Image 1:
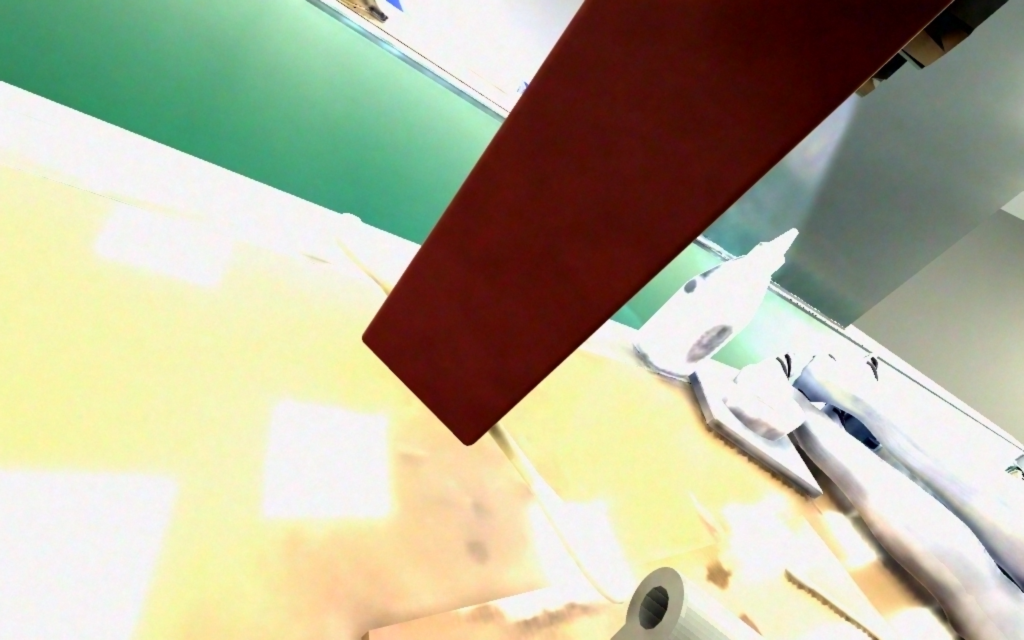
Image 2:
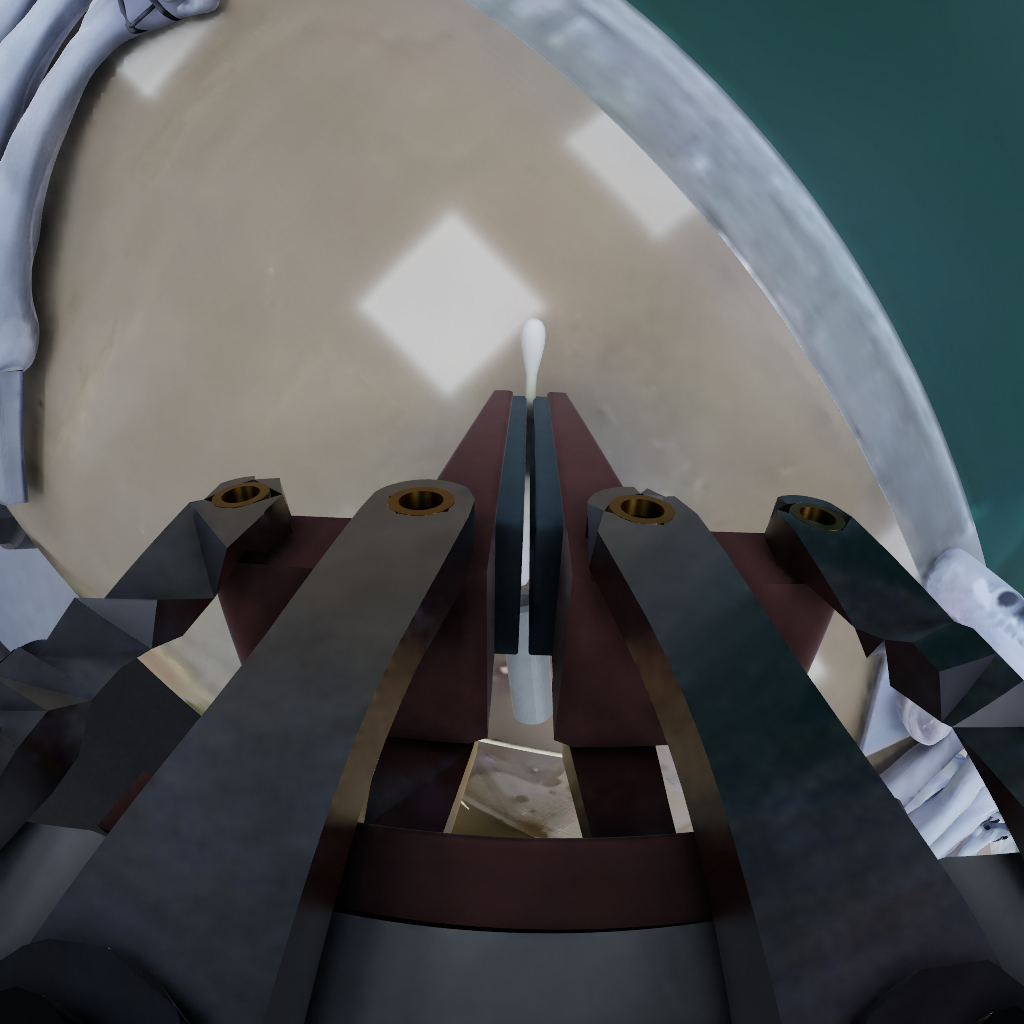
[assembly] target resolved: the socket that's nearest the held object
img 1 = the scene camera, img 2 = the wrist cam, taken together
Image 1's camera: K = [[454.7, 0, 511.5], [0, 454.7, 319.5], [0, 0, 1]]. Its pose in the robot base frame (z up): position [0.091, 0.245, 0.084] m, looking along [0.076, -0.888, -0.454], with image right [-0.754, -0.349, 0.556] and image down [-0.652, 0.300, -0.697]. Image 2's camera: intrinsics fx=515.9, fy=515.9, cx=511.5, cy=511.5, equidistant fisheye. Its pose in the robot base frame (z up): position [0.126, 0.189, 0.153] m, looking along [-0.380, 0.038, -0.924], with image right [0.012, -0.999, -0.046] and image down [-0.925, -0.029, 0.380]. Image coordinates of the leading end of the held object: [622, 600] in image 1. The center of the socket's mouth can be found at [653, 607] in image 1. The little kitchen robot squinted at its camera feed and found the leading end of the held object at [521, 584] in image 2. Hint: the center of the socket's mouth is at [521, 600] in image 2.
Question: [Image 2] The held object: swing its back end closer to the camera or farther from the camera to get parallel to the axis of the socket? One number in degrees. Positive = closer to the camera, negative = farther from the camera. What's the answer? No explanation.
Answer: -14
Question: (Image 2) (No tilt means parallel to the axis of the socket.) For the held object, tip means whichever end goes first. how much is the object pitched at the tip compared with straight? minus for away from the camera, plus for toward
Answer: -14°
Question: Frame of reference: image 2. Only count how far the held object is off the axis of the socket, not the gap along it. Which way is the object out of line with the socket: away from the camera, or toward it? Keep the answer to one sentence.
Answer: It is out of line away from the camera.
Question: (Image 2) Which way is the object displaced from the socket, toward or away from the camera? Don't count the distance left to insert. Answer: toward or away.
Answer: away
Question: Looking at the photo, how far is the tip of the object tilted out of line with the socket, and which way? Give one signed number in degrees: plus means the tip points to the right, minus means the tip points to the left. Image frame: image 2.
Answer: -6°
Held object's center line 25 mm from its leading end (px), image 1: [523, 466]
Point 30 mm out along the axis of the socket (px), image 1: [491, 482]
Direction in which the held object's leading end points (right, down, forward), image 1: [0.59, 0.80, 0.01]
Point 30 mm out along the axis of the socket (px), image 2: [511, 495]
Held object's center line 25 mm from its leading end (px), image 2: [525, 509]
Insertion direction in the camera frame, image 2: [0.10, 0.92, 0.37]
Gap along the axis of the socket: 3 mm
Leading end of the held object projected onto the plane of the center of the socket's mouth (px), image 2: [522, 594]
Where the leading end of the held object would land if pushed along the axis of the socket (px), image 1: [640, 614]
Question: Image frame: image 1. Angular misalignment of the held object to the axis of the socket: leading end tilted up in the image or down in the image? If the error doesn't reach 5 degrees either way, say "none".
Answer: Down
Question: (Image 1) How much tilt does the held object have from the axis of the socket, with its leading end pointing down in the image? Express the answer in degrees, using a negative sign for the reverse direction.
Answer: +15
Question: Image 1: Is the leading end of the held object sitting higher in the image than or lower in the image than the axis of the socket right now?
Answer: Lower
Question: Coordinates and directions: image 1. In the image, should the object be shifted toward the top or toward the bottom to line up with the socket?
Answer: Toward the top
